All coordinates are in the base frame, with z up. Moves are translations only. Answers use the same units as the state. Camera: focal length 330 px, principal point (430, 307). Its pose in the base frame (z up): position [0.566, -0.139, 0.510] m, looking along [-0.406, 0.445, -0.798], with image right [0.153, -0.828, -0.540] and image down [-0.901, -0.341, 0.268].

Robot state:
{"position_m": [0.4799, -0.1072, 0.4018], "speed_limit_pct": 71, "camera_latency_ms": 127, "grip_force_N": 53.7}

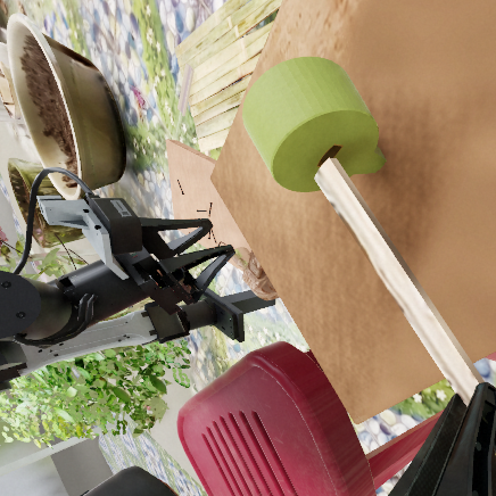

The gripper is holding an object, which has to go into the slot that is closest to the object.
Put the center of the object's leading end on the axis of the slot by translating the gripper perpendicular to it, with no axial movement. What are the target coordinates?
[0.4808, -0.1080, 0.3961]
